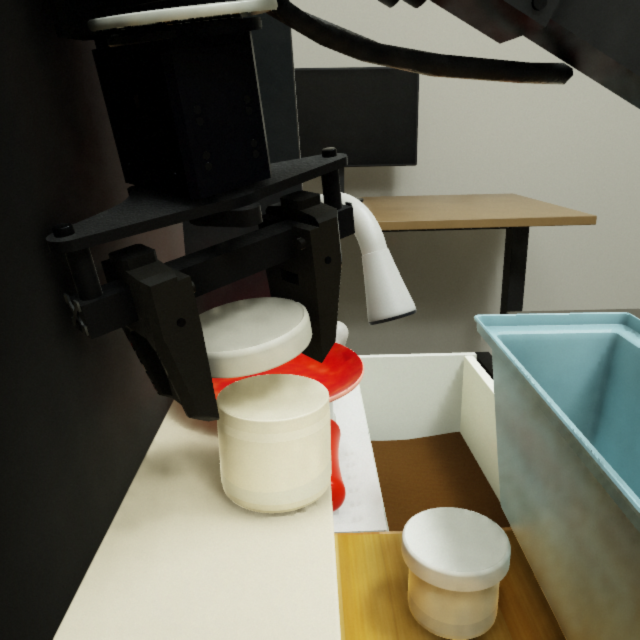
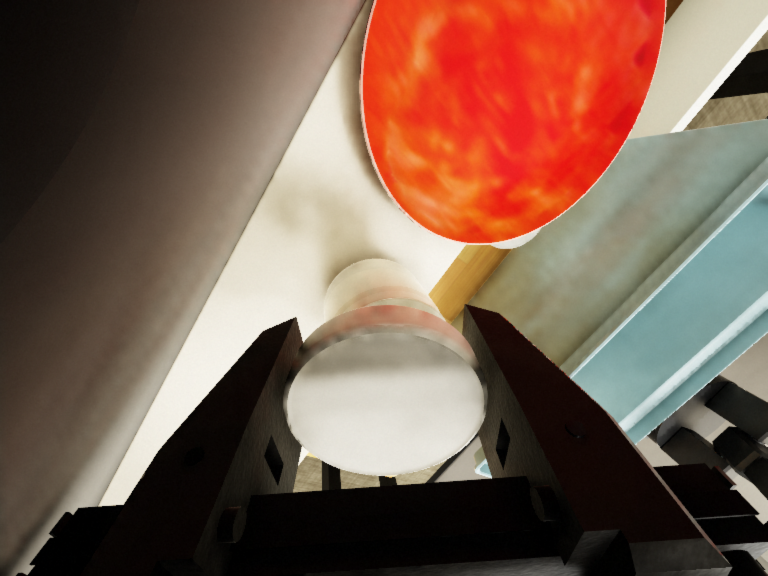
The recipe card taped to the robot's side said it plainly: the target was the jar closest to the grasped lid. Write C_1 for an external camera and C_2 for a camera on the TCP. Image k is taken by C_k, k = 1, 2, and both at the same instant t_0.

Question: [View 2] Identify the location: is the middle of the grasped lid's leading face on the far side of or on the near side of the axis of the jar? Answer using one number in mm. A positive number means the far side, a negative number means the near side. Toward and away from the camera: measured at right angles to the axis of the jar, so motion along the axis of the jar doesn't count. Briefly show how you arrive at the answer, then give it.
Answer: View 2: leading end at (385, 384), jar at (391, 354)
View 1: leading end at (247, 345), jar at (273, 394)
Let g be the gap along the axis, d the offset away from view 2's camera, and s the offset to the right in view 2
s ≈ -4.2 mm
In view 2 it looks 6.1 mm out along the axis: 0.64 g + 0.77 d + 0.03 s = 6.1
In view 1 it looks 17.3 mm out along the axis: 0.91 g - 0.29 d + 0.29 s = 17.3
Solving: g = 18.1 mm, d = -7.0 mm
=> -7.0
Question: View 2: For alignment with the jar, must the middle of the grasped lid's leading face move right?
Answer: Yes
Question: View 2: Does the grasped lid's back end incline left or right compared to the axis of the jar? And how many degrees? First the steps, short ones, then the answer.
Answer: Leading end at (385, 384)
10 mm back along its center line: (386, 418)
If it were straight, that would be at (394, 417)
The difference has a component of 8.2 px left
At about 4.71 px/mm, that's 8.2 / 4.71 = 1.7 mm
Its back end leans asin(1.7 / 10) = 10° that way, so its leading end points right
=> 10 deg left
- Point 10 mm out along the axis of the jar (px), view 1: (271, 368)
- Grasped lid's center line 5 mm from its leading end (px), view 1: (244, 332)
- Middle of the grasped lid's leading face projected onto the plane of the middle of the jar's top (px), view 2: (372, 341)
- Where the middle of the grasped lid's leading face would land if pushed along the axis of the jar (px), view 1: (250, 393)
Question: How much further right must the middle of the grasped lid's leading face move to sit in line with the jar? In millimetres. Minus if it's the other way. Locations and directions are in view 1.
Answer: 7.8
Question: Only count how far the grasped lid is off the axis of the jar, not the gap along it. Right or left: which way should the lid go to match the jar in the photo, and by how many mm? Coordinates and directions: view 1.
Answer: Right, 7.8 mm
